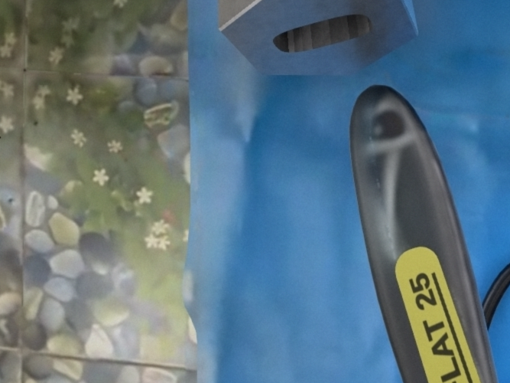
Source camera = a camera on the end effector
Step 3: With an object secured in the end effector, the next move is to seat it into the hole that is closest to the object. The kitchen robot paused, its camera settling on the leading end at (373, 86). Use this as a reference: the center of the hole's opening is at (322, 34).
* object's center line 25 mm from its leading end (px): (399, 186)
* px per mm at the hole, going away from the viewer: 2.4
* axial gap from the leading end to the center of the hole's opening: 3.5 mm
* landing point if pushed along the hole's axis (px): (371, 73)
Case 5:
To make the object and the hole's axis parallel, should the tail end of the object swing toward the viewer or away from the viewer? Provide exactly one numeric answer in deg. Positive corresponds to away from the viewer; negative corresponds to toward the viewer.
+1
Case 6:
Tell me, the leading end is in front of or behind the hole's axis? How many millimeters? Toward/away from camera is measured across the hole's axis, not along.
behind, 21.2 mm
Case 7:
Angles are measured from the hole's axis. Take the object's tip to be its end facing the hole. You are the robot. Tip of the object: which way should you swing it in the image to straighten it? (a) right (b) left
a
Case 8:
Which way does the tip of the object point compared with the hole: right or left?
Left
